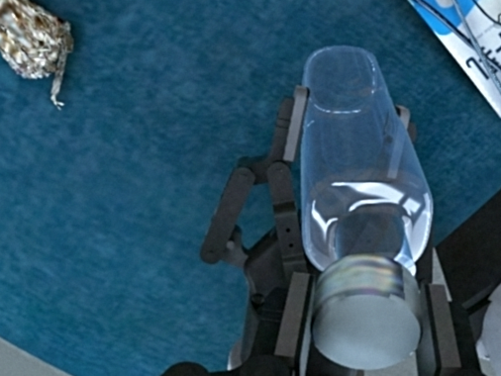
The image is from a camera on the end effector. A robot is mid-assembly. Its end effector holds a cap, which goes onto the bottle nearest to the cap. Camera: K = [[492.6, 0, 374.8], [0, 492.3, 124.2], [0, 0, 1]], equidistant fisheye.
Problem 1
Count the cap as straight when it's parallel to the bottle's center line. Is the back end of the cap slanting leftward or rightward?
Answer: It slants leftward.
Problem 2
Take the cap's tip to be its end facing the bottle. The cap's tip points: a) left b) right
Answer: b
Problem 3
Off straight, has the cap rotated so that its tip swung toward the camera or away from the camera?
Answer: Away from the camera
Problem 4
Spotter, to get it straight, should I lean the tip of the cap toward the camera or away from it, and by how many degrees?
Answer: Toward the camera, 7°
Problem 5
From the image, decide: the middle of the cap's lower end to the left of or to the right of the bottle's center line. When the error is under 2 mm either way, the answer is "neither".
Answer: Left
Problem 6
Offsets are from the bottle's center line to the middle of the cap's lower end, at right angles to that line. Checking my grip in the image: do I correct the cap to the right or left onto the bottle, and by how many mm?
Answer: Right, 4 mm
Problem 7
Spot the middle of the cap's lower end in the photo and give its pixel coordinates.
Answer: (366, 295)
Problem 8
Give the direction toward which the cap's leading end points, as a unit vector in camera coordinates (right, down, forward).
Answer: [-0.01, -0.37, 0.93]
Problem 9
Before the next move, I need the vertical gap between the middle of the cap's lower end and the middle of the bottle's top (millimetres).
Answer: 6 mm
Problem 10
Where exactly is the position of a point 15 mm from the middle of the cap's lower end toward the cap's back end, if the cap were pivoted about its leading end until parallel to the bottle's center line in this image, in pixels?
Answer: (372, 331)
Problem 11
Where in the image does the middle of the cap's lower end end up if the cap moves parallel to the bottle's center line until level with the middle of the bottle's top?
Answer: (364, 283)
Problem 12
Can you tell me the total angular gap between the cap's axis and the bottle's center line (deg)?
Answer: 9°
